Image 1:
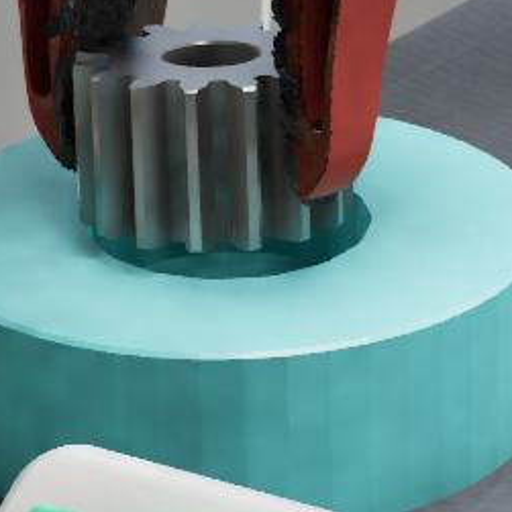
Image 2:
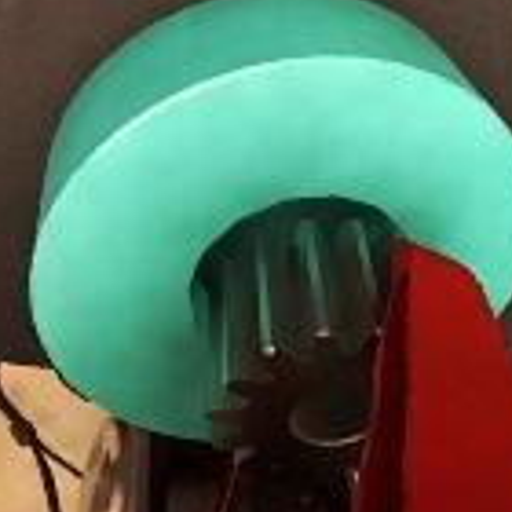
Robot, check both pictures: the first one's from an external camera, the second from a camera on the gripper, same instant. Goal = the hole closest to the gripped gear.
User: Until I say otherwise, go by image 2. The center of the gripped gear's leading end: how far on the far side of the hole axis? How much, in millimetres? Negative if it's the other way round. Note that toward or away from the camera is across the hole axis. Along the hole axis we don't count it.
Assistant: +2
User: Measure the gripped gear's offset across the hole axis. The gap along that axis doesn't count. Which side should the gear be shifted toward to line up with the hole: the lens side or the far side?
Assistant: the lens side
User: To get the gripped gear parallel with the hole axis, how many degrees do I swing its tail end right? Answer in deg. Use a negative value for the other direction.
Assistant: +7
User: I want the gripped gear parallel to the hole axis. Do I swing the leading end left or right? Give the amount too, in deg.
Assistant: Left, 7 degrees
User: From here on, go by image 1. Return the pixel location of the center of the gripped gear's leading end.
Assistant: (216, 212)
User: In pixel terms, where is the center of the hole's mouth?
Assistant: (229, 220)
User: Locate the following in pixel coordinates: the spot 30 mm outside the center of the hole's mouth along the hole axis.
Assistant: (224, 40)
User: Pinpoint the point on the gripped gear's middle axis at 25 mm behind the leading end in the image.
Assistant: (210, 55)
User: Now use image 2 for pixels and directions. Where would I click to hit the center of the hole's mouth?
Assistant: (303, 286)
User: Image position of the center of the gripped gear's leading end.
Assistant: (319, 299)
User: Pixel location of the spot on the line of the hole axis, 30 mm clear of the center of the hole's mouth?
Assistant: (343, 421)
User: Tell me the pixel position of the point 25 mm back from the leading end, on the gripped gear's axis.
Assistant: (337, 415)
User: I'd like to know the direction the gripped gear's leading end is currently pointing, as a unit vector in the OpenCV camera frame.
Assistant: [-0.13, -0.58, 0.81]
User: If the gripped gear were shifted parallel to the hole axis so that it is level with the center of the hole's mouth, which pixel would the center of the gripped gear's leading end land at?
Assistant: (316, 290)
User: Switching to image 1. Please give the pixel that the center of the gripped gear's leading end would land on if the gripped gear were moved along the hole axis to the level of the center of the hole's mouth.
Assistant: (216, 226)
